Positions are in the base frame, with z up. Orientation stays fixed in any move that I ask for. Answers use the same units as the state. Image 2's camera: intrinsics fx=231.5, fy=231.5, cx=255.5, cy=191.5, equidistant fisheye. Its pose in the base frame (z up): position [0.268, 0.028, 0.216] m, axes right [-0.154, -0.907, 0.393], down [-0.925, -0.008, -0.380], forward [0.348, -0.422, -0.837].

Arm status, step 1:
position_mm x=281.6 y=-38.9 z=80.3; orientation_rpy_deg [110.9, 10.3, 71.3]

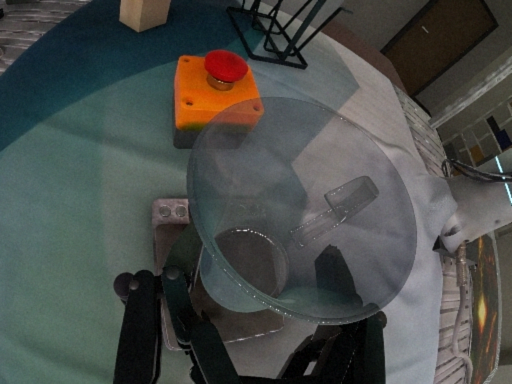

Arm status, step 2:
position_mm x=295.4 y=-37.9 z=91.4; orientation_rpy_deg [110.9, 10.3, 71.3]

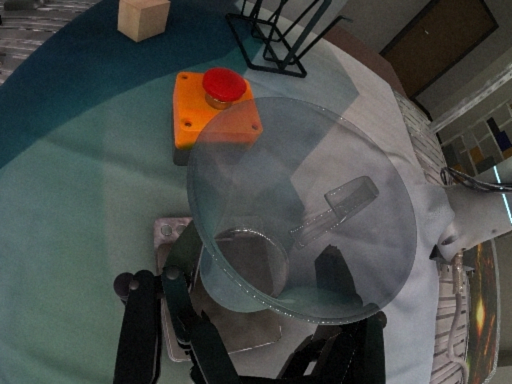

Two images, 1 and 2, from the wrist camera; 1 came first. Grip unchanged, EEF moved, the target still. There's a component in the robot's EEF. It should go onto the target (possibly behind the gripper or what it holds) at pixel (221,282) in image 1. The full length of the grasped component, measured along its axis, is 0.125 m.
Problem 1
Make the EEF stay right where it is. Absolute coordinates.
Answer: x=295.4 y=-37.9 z=91.4
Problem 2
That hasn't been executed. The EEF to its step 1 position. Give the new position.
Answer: x=281.6 y=-38.9 z=80.3
